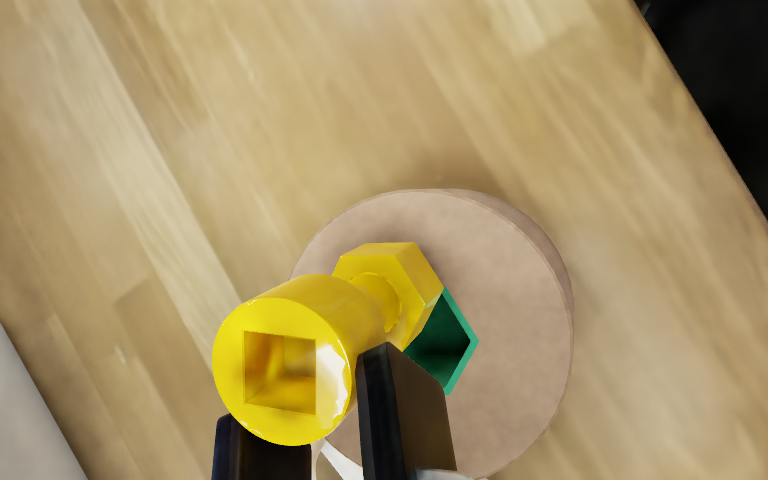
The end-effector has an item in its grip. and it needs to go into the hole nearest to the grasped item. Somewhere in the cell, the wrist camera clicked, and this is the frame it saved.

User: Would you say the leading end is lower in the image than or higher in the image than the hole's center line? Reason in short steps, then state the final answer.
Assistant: Leading end at [393, 287], hole at [416, 340]
Gap along the axis ≈ 2.0 mm
Pushed straight in, it lands at [395, 286]
Its miss has a component of 53.2 px toward the top of the picture
Scale that way ≈ 3.56 px/mm
Offset = 53.2 / 3.56 = 14.9 mm
=> higher
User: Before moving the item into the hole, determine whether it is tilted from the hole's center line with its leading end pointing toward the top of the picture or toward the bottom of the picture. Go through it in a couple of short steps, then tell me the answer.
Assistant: Leading end at [393, 287]
50 mm back along its center line: [317, 345]
If it were straight, that would be at [327, 322]
The difference has a component of 23.7 px toward the bottom of the picture
At about 4.84 px/mm, that's 23.7 / 4.84 = 4.9 mm
Its back end leans asin(4.9 / 50) = 6° that way, so its leading end points toward the top of the picture
=> up
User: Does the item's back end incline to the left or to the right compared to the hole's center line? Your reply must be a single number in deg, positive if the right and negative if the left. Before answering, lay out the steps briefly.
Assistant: Leading end at [393, 287]
50 mm back along its center line: [317, 345]
If it were straight, that would be at [327, 322]
The difference has a component of 11.1 px to the left
At about 4.6 px/mm, that's 11.1 / 4.6 = 2.4 mm
Its back end leans asin(2.4 / 50) = 3° that way, so its leading end points to the right
=> -3
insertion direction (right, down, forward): [0.28, -0.08, 0.96]
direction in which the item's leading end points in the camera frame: [0.33, -0.17, 0.93]
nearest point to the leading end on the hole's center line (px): [414, 342]
